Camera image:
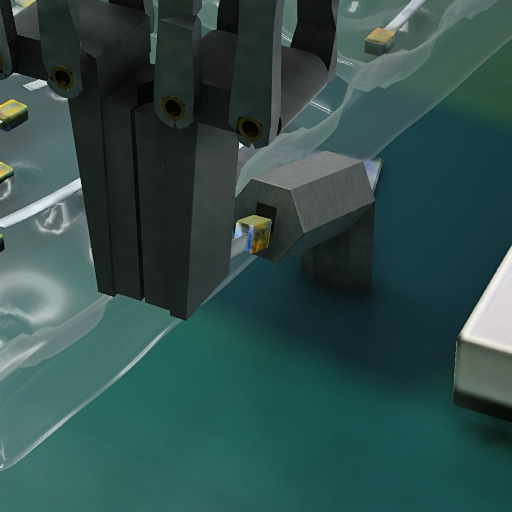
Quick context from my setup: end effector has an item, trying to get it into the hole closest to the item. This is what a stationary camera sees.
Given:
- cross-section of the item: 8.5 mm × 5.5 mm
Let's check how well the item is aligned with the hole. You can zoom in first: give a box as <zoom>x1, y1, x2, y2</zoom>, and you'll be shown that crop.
<zoom>200, 200, 310, 310</zoom>
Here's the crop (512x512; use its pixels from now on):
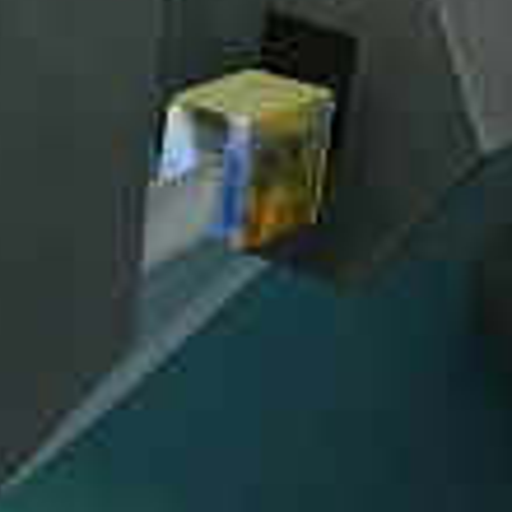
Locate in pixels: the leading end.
(287, 144)
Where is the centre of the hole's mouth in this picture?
(300, 96)
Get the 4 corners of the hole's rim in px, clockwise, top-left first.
(267, 9), (359, 37), (333, 182), (242, 154)
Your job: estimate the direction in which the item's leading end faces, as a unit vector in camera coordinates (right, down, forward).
[0.44, -0.17, 0.88]
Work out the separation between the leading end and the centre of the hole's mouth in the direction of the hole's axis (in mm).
2.1 mm
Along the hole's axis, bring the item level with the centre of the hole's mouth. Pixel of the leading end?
(302, 138)
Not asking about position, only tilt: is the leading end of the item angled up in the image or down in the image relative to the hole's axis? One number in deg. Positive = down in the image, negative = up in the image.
+2
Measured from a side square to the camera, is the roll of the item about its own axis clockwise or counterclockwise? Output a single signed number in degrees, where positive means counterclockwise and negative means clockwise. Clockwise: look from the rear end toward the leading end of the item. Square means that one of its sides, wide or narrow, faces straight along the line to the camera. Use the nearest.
-32
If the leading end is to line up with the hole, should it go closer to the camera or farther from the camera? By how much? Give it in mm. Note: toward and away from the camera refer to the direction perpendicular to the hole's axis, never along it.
closer, 1.0 mm
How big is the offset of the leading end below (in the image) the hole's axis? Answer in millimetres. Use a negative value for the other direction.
+2.4
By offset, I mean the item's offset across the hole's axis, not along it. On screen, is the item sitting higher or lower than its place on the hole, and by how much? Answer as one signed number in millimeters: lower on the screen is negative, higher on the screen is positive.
-2.4 mm
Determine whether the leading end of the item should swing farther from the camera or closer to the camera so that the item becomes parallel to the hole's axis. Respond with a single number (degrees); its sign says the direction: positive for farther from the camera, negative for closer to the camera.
-1
